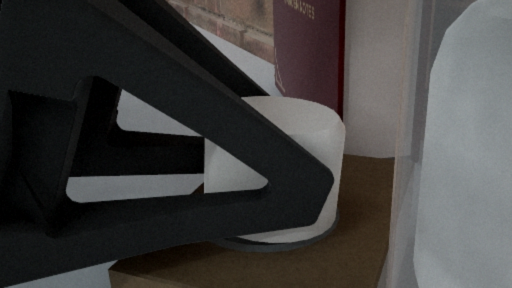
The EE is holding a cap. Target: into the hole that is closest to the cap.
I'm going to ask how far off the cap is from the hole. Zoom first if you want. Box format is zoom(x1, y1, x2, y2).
zoom(140, 8, 420, 288)
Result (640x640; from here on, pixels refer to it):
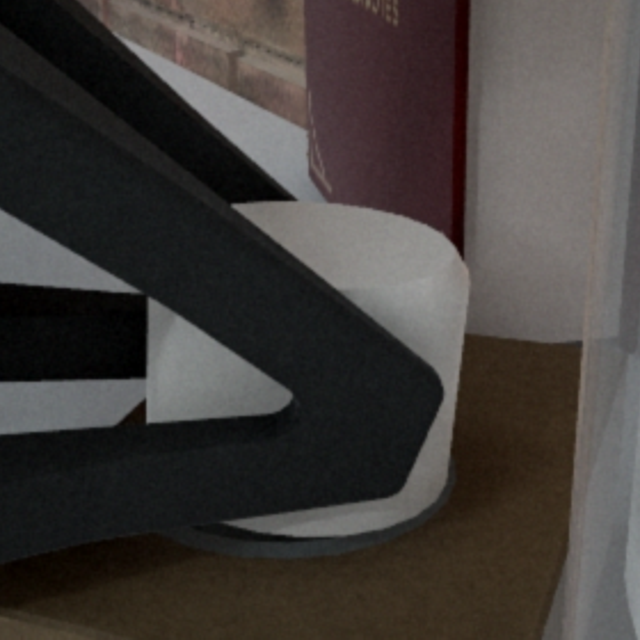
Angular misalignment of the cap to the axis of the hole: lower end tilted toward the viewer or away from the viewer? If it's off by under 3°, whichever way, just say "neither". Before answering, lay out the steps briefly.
If it were straight, the cap would be seen about 60° from end-on
It's seen about 61° from end-on
Its top leans 61 - 60 = 1° away from the viewer, so its lower end points toward the viewer
Answer: neither
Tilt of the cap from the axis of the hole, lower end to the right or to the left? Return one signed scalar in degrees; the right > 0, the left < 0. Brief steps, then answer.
Lower end at (295,458)
20 mm back along its center line: (302,311)
If it were straight, that would be at (290,312)
The difference has a component of 12.0 px to the right
At about 8.34 px/mm, that's 12.0 / 8.34 = 1.4 mm
Its top leans asin(1.4 / 20) = 4° that way, so its lower end points to the left
Answer: -4
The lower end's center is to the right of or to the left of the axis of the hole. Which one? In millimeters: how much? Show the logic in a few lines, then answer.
Lower end at (295,458), hole at (281,464)
Gap along the axis ≈ 4.0 mm
Pushed straight in, it lands at (296,486)
Its miss has a component of 14.6 px to the right
Scale that way ≈ 7.7 px/mm
Offset = 14.6 / 7.7 = 1.9 mm
Answer: 1.9 mm right
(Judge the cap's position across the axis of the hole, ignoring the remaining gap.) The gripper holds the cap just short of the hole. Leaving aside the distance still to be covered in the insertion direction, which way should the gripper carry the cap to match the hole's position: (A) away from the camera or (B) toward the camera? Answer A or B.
A
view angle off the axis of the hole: 60°
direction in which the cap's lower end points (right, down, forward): [-0.03, 0.93, 0.37]
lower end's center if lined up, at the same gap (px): (280,437)
